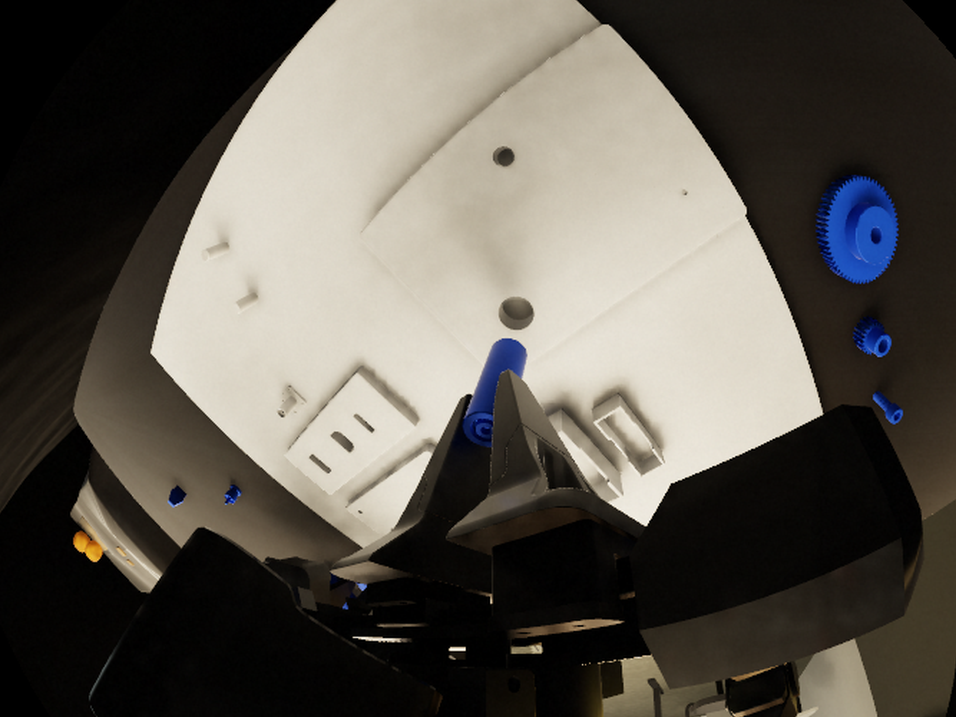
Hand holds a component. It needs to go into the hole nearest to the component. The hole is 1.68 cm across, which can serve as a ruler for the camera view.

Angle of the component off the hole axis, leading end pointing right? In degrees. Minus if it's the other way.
1
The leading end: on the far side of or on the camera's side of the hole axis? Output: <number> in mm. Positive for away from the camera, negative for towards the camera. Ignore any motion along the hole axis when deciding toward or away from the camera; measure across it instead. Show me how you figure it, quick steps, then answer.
Leading end at (508, 353), hole at (516, 313)
Gap along the axis ≈ 22.8 mm
Pushed straight in, it lands at (514, 333)
Its miss has a component of 19.7 px away from the camera
Scale that way ≈ 1.93 px/mm
Offset = 19.7 / 1.93 = 10.2 mm
Final answer: 10.2
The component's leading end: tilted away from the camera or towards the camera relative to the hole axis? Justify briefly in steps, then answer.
If it were straight, the component would be seen about 27° from end-on
It's seen about 33° from end-on
Its back end leans 33 - 27 = 6° away from the camera, so its leading end points towards the camera
Final answer: towards
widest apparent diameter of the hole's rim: 36 px
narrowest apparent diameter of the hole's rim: 33 px
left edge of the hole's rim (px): (498, 309)
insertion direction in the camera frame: [0.10, -0.55, 0.83]
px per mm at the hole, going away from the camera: 2.0
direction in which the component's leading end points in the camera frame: [0.14, -0.63, 0.76]
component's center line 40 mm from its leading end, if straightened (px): (495, 405)
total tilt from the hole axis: 6 degrees
